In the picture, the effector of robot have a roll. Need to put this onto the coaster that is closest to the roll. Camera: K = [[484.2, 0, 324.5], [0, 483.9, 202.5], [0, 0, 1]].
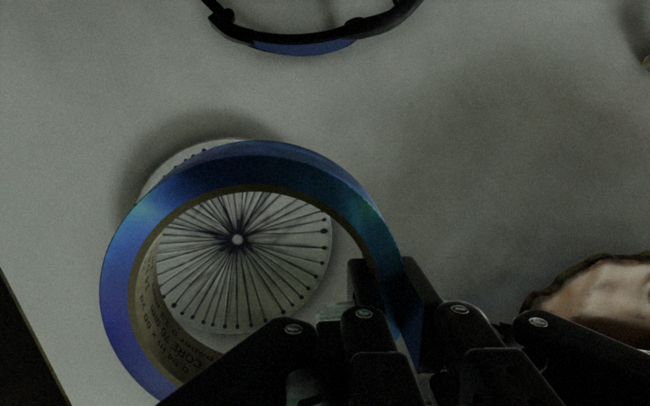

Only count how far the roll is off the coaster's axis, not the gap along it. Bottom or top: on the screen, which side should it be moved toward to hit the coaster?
bottom
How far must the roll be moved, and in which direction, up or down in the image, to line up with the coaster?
3 mm down
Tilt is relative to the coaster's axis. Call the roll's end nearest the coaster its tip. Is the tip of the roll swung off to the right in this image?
Yes.
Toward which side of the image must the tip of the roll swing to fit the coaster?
Left
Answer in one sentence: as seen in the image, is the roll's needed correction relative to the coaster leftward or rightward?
Its needed correction is leftward.
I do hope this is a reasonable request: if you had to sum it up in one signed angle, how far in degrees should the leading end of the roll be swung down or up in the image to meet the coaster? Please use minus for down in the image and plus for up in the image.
-9°
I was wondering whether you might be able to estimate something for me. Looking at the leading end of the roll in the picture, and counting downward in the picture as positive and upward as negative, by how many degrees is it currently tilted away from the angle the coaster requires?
-9°
